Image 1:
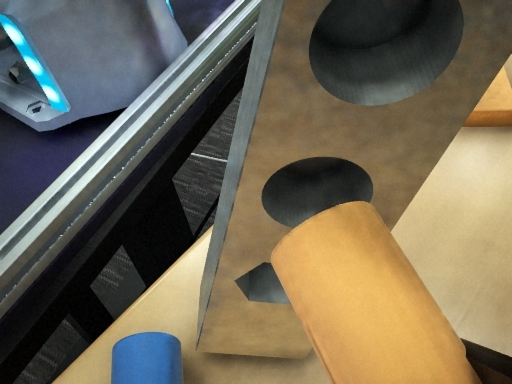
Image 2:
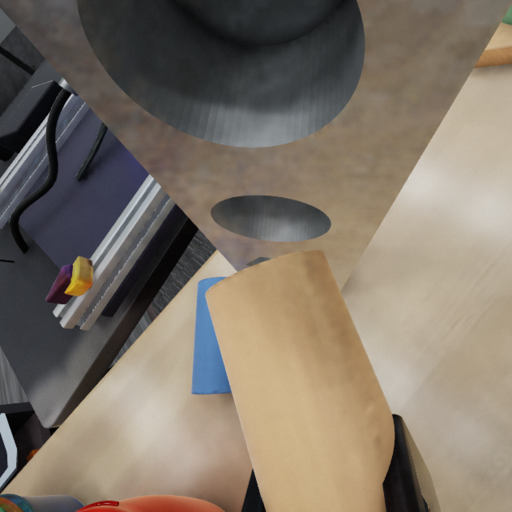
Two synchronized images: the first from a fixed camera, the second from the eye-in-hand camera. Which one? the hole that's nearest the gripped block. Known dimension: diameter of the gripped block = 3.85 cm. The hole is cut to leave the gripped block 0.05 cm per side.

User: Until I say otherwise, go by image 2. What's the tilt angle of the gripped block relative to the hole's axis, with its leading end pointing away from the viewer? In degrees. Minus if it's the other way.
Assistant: -1
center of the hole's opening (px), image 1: [316, 196]
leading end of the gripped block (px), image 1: [322, 235]
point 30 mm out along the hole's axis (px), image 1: [325, 270]
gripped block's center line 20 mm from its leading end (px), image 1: [352, 289]
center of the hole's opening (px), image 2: [270, 222]
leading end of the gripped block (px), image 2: [265, 274]
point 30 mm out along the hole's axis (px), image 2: [260, 318]
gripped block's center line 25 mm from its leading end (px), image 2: [295, 358]
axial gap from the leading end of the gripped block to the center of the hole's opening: 17.0 mm
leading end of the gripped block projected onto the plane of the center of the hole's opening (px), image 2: [271, 222]
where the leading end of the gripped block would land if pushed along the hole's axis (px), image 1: [317, 196]
